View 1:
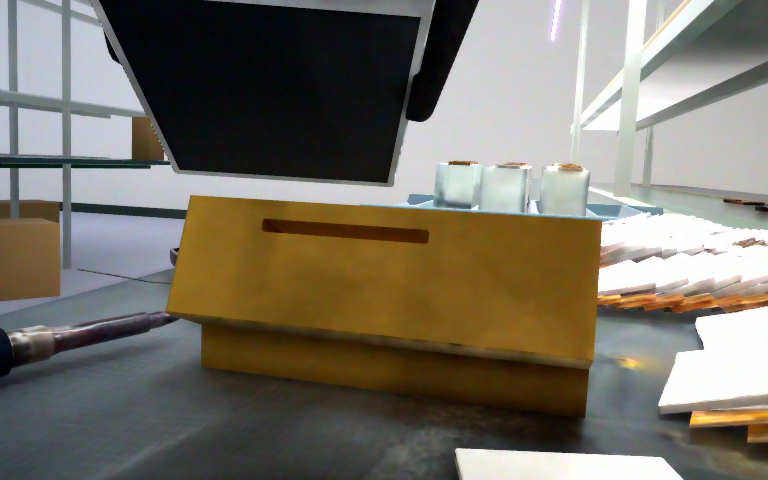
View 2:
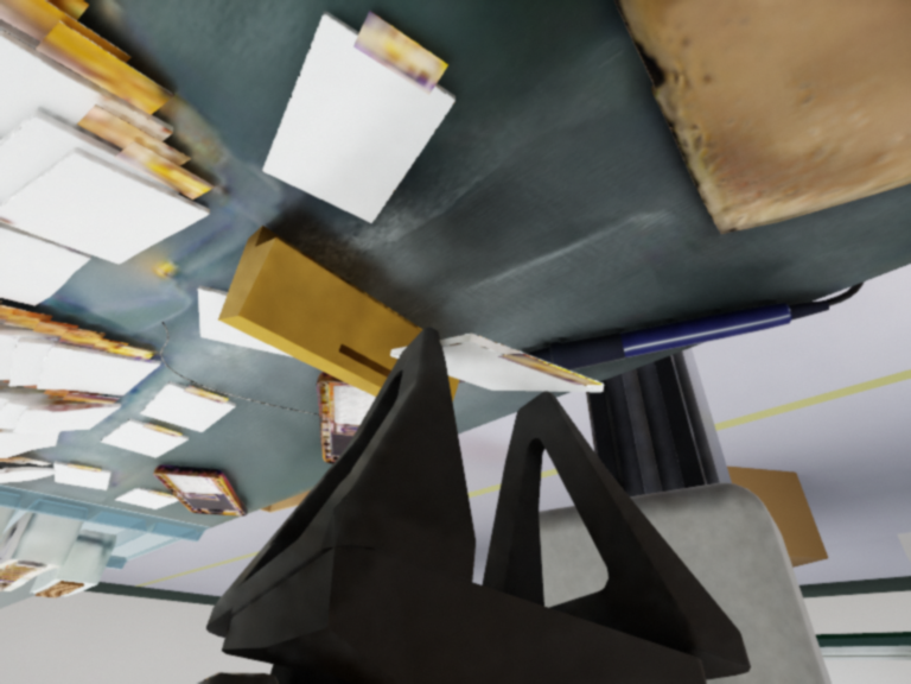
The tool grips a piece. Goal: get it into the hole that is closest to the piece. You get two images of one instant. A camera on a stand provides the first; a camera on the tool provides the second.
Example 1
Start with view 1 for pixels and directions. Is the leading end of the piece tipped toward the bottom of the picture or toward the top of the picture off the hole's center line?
Down
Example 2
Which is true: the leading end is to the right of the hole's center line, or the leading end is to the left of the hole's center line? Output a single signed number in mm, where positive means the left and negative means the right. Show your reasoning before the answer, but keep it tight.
Leading end at (285, 176), hole at (342, 230)
Gap along the axis ≈ 36.9 mm
Pushed straight in, it lands at (341, 230)
Its miss has a component of 0.9 px to the left
Scale that way ≈ 4.0 px/mm
Offset = 0.9 / 4.0 = 0.2 mm
Answer: +0.2
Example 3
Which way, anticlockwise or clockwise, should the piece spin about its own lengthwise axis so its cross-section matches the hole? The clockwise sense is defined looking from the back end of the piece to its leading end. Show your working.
Across its leading end, its midline runs from (176, 169) to (393, 182)
Matched to the hole, that would run from (178, 158) to (392, 193)
So it's rolled about 6° anticlockwise
Answer: Clockwise
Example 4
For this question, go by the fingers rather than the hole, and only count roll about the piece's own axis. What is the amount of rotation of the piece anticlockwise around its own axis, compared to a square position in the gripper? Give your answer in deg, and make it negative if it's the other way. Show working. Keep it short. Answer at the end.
Across its leading end, its midline runs from (176, 169) to (393, 182)
Square in the fingers, that would run from (179, 156) to (392, 196)
So it's rolled about 8° anticlockwise
Answer: +8
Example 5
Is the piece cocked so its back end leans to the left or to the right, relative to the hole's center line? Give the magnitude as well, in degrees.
17° right
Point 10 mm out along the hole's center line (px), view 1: (329, 218)
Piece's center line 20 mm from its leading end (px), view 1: (277, 124)
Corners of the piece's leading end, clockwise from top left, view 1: (176, 164), (393, 176), (393, 188), (175, 175)
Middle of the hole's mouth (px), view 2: (381, 369)
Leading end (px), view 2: (443, 370)
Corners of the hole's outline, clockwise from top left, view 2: (341, 343), (419, 386), (417, 393), (338, 351)
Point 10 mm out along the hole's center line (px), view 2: (396, 370)
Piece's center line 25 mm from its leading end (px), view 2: (478, 369)
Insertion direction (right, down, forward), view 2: [-0.69, 0.04, 0.72]
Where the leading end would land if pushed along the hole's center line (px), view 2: (382, 370)
